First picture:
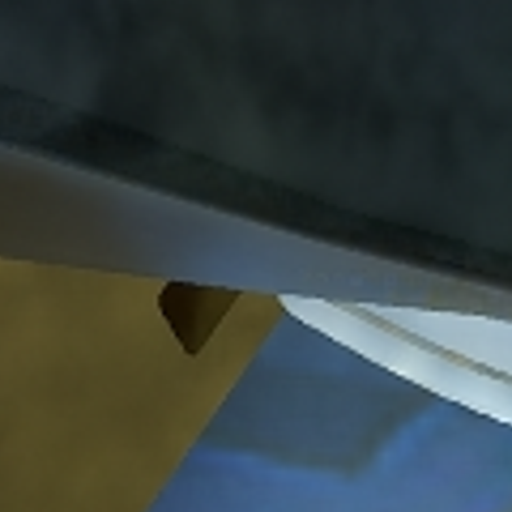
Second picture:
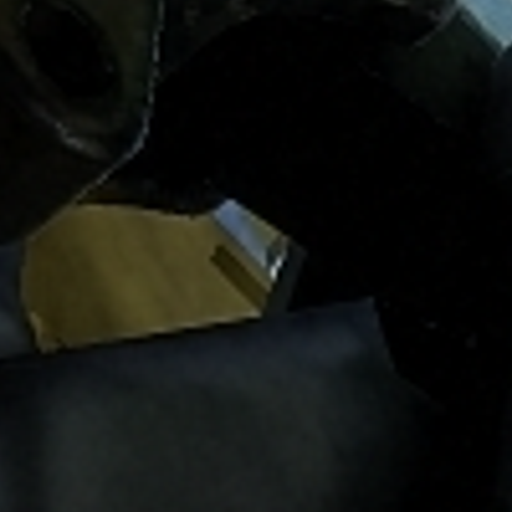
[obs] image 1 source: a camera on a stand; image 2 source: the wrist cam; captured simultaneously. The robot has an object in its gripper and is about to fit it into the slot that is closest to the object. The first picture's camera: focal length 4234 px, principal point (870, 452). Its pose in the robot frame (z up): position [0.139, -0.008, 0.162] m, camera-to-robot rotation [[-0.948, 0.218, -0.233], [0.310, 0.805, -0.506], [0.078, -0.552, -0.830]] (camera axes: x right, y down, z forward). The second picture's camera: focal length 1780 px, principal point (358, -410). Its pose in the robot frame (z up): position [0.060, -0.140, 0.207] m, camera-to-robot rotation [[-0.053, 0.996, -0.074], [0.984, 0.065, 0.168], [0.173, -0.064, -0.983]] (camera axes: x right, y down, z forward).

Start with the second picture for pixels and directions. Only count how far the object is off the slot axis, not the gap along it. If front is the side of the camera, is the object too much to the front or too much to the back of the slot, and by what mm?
Too much to the back, 1.8 mm.
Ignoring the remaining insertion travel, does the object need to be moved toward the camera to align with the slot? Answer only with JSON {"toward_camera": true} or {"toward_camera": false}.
{"toward_camera": true}
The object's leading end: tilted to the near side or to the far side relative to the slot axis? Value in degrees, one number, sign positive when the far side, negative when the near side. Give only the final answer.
0
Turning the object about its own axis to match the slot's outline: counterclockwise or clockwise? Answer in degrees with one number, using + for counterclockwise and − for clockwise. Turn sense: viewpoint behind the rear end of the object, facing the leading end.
-25
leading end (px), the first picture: (294, 276)
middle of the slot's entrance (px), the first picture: (242, 234)
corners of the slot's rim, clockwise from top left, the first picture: (291, 109), (325, 171), (191, 362), (154, 300)
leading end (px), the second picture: (272, 270)
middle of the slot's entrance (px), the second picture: (251, 289)
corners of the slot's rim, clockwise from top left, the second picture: (218, 240), (292, 316), (285, 338), (210, 261)
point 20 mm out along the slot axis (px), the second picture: (388, 182)
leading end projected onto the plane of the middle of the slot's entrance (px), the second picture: (257, 282)
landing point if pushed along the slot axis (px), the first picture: (253, 271)
